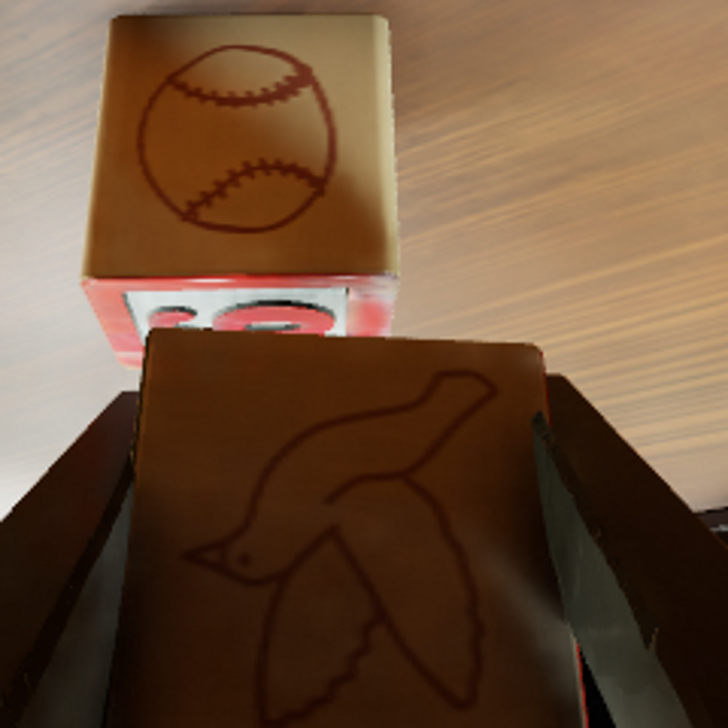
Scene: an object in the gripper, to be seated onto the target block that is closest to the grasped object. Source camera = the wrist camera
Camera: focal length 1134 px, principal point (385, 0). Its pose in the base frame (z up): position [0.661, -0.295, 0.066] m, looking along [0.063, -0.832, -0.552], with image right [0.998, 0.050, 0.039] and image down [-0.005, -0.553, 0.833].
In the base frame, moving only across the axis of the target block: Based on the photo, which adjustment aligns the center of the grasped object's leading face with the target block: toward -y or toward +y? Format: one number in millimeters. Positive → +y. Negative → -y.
-16
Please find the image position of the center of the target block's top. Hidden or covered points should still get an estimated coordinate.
(247, 327)
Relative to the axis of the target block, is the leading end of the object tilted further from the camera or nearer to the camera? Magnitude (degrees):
further, 7°
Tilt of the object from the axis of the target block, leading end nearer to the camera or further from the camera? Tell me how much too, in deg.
further, 7°
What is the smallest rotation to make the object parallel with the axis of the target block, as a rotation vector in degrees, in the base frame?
[7, 1, 0]
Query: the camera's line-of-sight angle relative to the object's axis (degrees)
69°
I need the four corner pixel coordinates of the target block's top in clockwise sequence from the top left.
(73, 281), (403, 274), (386, 365), (119, 371)
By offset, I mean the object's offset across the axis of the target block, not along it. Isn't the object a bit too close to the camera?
Yes
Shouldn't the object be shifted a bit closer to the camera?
No
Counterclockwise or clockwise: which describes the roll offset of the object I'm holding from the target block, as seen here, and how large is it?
Clockwise, 7°.
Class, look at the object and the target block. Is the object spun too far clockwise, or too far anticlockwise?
clockwise
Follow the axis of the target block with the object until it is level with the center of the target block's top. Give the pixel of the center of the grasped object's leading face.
(325, 272)
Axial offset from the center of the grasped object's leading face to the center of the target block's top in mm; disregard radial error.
11 mm
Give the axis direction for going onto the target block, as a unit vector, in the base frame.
[0.00, 0.00, -1.00]
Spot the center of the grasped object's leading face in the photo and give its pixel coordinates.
(326, 400)
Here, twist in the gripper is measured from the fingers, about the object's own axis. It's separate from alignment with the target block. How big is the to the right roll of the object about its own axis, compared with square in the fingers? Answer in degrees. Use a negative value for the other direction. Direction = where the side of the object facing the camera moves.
8
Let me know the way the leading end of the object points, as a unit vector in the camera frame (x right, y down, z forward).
[-0.03, -0.76, 0.65]
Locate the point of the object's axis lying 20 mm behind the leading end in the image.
(324, 664)
